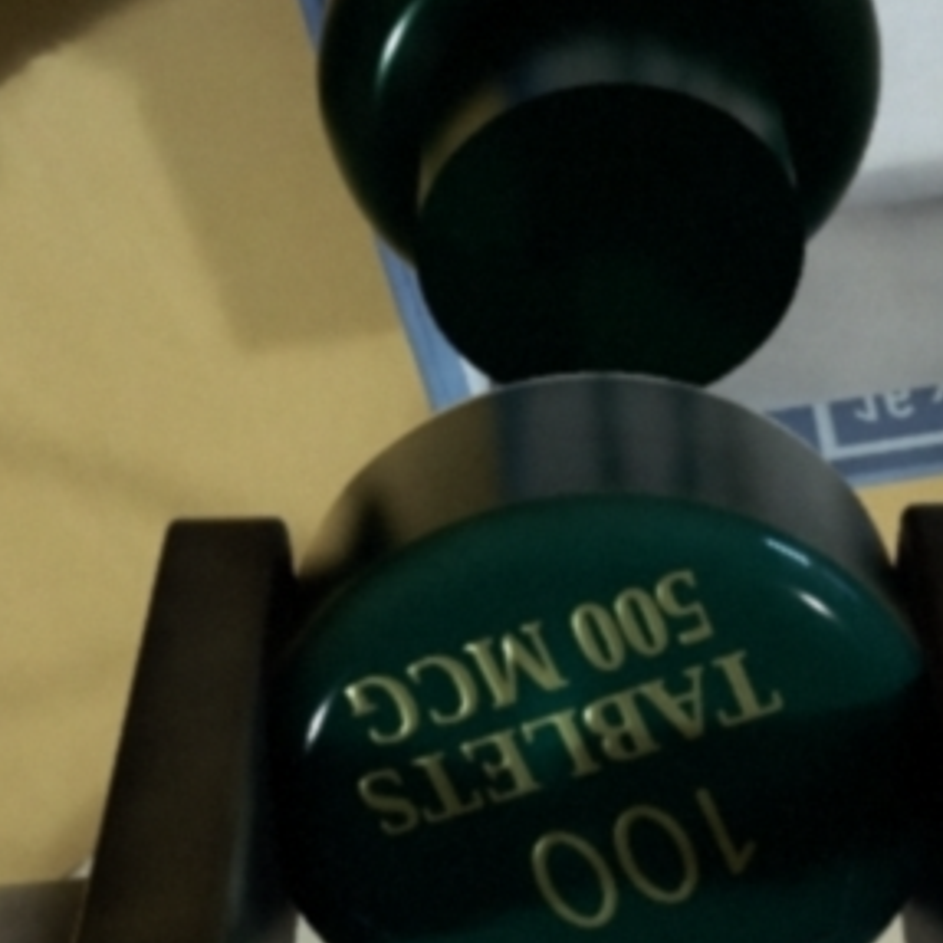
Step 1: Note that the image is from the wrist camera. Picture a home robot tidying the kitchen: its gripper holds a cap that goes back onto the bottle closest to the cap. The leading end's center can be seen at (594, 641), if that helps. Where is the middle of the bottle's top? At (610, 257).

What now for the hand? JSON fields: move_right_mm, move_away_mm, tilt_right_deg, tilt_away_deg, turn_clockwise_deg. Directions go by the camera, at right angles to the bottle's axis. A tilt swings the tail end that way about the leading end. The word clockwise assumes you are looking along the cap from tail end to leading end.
{"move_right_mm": 2.6, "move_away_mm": -3.9, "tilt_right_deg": 0, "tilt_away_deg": 11, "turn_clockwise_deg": 0}
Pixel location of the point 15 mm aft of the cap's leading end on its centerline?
(601, 785)
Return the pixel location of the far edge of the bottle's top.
(617, 411)
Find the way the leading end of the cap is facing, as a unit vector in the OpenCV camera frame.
[0.00, -0.47, 0.88]
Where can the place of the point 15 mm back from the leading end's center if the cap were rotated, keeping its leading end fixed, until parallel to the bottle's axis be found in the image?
(602, 822)
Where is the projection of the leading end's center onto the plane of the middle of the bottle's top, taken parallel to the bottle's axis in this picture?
(579, 299)
